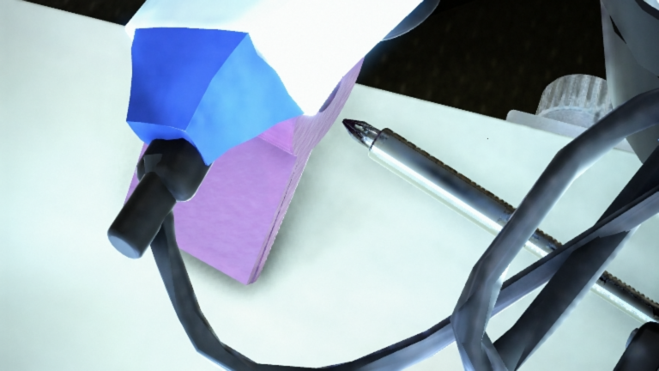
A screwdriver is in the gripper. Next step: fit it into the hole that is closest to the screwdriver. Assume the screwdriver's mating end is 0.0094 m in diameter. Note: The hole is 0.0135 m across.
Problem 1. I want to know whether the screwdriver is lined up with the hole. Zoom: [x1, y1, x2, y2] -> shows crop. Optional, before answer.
[310, 20, 490, 200]
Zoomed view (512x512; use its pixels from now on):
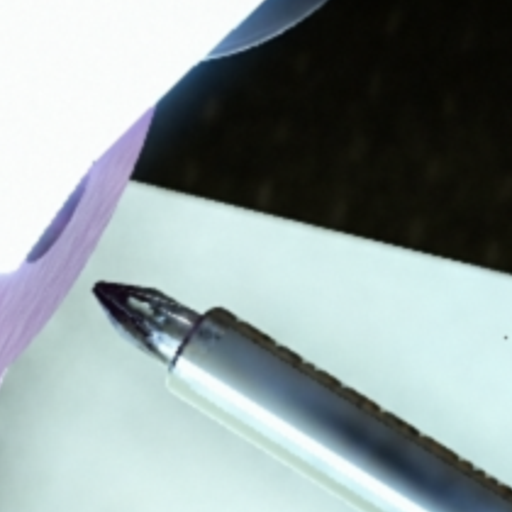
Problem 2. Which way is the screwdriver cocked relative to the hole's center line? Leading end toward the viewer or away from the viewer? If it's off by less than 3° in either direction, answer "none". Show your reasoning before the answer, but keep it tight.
If it were straight, the screwdriver would be seen about 75° from end-on
It's seen about 77° from end-on
Its tail end leans 77 - 75 = 2° away from the viewer, so its leading end points toward the viewer
So: none
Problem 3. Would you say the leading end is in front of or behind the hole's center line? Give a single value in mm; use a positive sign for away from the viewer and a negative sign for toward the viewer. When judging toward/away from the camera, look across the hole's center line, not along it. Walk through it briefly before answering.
Leading end at (95, 285), hole at (60, 199)
Gap along the axis ≈ 6.0 mm
Pushed straight in, it lands at (41, 257)
Its miss has a component of 9.9 px away from the viewer
Scale that way ≈ 2.8 px/mm
Offset = 9.9 / 2.8 = 3.5 mm
So: 3.5
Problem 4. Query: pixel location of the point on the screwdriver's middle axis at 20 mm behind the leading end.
(269, 395)
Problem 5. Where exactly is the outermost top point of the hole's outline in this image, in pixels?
(92, 135)
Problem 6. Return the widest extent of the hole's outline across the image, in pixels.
142
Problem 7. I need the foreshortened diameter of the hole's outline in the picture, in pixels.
38
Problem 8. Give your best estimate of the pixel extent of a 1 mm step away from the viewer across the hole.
2.8
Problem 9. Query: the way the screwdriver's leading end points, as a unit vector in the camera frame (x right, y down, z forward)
[-0.82, -0.53, 0.22]
